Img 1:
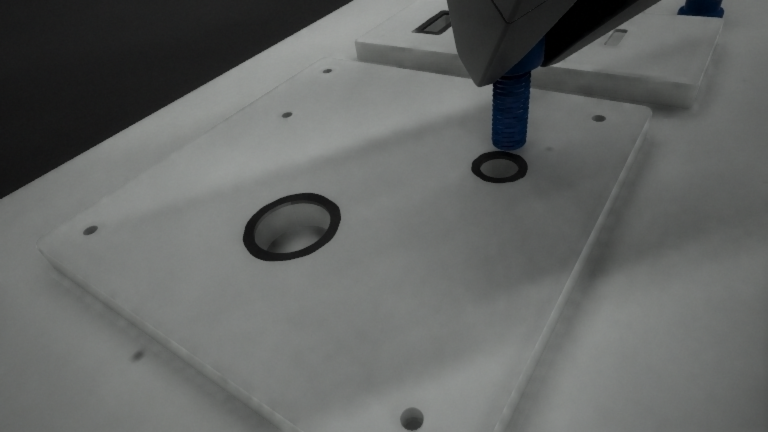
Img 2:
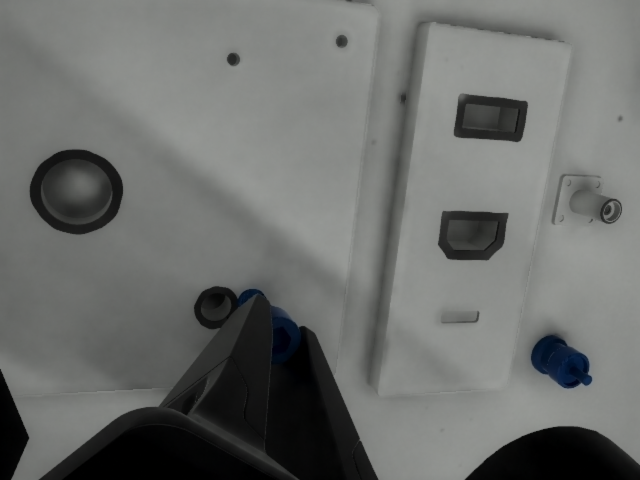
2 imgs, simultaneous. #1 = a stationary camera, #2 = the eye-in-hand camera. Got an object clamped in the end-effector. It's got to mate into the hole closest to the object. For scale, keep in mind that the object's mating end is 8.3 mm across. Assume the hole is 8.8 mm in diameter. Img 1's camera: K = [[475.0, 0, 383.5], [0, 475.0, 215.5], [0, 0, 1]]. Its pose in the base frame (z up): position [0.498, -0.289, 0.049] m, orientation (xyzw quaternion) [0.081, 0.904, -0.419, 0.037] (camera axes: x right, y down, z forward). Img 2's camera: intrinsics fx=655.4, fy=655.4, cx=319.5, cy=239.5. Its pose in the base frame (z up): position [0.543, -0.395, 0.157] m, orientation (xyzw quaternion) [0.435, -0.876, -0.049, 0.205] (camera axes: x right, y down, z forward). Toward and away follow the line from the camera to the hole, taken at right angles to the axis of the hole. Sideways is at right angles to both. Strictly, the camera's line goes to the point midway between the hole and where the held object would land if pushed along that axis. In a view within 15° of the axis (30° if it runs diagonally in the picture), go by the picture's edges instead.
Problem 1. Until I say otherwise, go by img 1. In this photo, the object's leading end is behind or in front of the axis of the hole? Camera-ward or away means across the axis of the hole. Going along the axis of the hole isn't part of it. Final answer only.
behind
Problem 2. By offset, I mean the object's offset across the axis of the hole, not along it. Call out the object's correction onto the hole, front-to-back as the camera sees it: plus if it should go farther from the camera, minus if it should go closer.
-10 mm
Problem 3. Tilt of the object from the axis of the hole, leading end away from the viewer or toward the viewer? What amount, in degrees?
0°
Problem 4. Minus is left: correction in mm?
-2 mm
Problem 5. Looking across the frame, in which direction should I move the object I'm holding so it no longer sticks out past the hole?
To the left.
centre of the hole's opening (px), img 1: [499, 166]
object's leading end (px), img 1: [508, 141]
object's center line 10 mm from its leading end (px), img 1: [510, 104]
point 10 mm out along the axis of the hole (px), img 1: [500, 129]
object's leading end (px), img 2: [251, 301]
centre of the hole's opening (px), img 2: [216, 307]
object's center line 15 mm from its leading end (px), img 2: [264, 320]
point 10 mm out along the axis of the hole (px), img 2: [222, 320]
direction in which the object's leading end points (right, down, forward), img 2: [-0.32, -0.26, 0.91]
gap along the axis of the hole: 0.000 m
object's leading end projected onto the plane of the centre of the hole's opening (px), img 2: [251, 300]
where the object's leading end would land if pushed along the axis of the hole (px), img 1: [508, 143]
